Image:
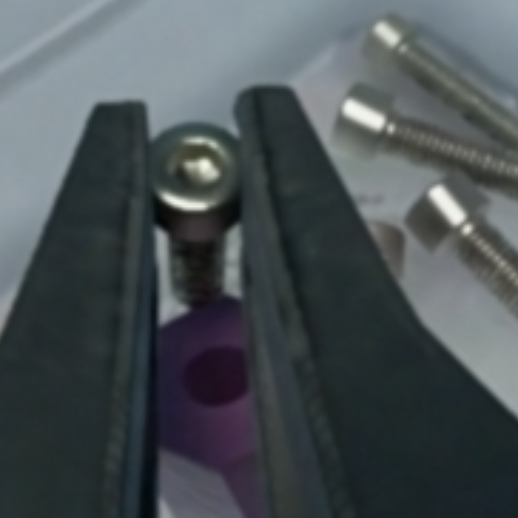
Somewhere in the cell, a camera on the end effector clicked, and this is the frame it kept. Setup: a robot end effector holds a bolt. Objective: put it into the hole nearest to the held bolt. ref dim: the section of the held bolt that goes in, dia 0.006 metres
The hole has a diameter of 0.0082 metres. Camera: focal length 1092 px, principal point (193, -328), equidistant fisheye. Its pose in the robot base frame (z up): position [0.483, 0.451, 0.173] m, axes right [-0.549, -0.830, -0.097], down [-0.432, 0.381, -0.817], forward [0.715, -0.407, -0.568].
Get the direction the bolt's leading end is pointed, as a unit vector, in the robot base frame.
[0.02, 0.09, -1.00]
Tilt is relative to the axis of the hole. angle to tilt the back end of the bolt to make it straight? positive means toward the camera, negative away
-17°
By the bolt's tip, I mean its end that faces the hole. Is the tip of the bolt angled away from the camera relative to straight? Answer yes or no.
yes
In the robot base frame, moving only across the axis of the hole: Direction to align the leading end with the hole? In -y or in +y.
+y
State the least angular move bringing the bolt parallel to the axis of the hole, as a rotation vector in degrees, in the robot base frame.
[-4, 19, 2]
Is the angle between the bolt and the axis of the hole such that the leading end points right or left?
left
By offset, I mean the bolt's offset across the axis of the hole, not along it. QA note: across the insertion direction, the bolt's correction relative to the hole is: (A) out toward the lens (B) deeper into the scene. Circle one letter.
A
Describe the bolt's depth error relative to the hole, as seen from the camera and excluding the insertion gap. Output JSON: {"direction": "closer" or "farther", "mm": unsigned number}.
{"direction": "farther", "mm": 9}
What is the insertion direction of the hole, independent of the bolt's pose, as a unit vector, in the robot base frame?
[-0.30, 0.02, -0.95]
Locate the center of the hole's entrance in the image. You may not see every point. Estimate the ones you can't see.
(219, 375)
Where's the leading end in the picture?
(197, 286)
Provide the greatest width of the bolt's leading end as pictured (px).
55 px
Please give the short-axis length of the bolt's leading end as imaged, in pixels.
48 px
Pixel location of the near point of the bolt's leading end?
(206, 309)
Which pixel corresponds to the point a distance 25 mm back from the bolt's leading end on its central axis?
(195, 175)
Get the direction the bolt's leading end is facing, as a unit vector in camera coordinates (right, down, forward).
[0.01, 0.84, 0.55]
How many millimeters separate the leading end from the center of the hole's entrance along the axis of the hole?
5 mm
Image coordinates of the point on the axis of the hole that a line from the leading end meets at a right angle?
(207, 348)
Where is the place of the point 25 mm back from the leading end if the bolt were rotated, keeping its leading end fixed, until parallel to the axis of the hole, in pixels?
(134, 131)
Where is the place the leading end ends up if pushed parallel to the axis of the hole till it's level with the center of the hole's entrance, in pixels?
(209, 314)
